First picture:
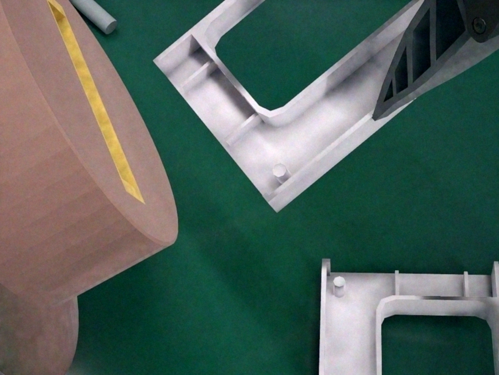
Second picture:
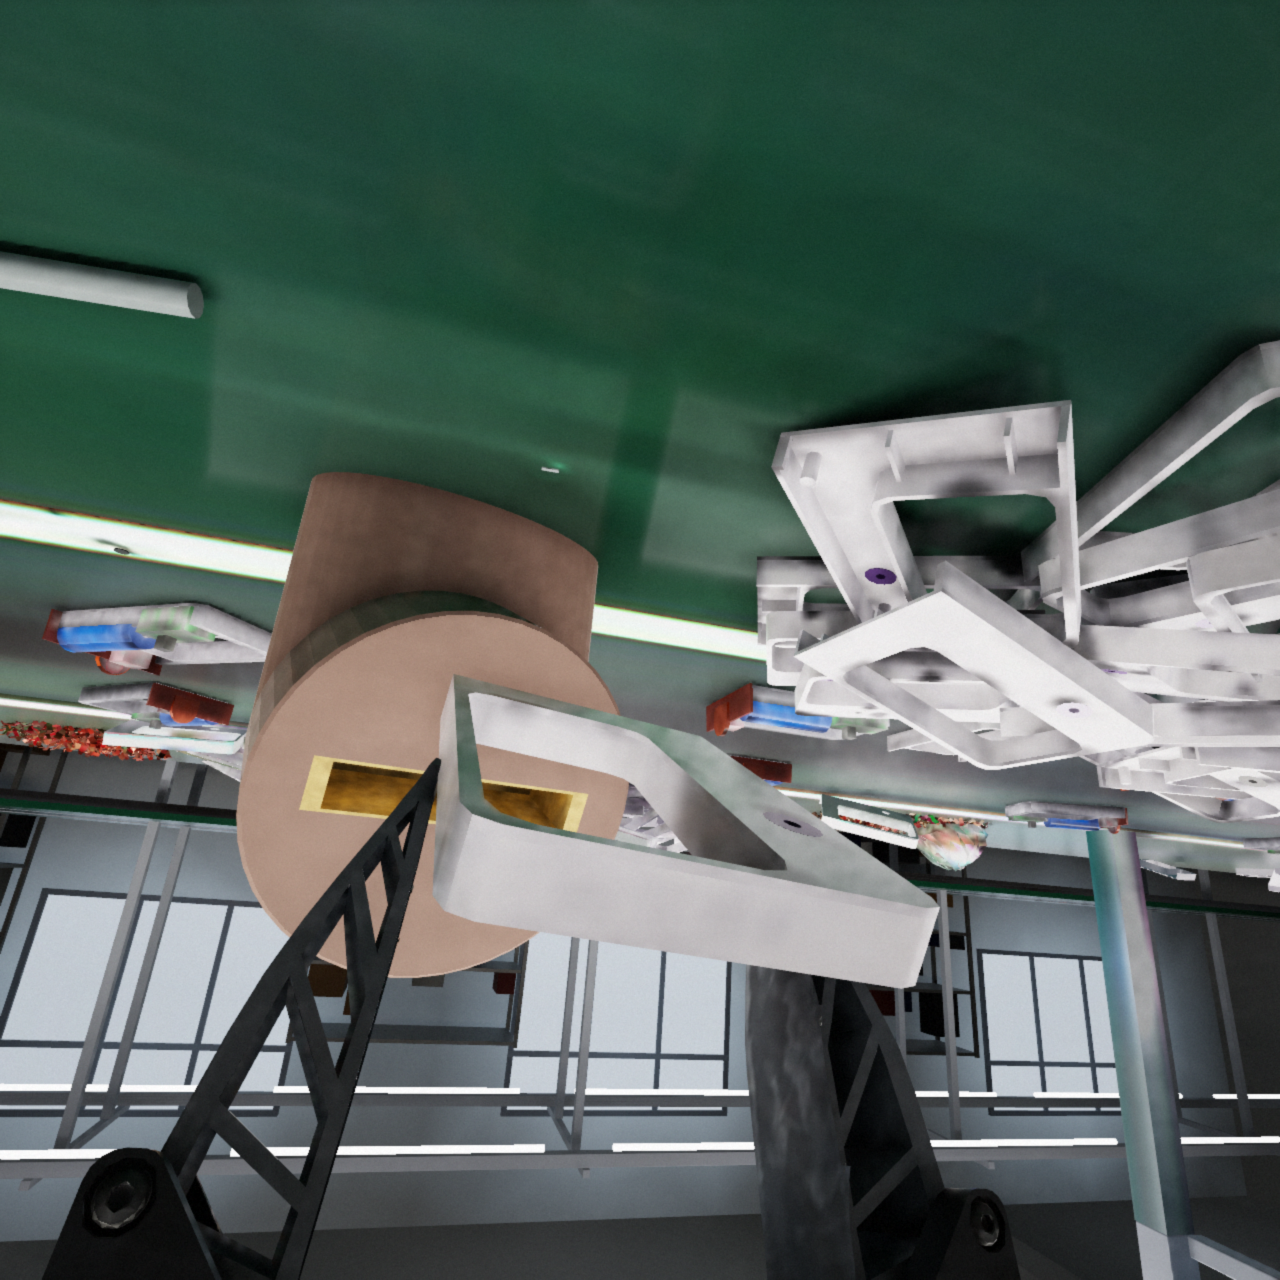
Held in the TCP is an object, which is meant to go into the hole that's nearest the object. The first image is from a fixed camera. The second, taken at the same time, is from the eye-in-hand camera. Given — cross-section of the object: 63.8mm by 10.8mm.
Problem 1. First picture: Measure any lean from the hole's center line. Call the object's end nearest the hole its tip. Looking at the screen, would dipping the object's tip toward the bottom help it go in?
No

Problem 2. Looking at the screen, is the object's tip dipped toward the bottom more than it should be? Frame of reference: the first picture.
Yes

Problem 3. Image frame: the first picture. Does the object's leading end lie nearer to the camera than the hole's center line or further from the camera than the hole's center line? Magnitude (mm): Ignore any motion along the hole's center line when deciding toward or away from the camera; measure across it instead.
Further, 19 mm

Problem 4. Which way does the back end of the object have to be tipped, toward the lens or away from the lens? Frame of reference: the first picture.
Toward the lens
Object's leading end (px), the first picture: (213,134)
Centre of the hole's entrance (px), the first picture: (92,93)
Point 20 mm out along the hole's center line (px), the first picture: (149,60)
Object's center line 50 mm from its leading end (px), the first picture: (336,33)
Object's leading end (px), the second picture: (577,727)
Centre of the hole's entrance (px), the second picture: (457,801)
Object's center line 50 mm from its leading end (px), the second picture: (626,791)
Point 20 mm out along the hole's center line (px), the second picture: (475,833)
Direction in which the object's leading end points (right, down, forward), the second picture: [-0.26, -0.11, 0.96]
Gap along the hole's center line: 23 mm
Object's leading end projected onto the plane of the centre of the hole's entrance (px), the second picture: (546,702)
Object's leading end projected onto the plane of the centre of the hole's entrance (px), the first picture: (151,169)

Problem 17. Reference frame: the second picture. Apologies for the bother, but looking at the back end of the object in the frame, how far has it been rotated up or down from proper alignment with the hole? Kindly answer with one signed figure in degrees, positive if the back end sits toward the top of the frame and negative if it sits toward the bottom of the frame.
+6°

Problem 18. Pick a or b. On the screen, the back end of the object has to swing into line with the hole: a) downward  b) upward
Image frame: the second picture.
a

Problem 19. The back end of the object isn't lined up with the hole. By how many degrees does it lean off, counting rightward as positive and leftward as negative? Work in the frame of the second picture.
-11°

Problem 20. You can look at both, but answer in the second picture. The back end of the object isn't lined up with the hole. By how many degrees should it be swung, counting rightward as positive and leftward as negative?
+11°
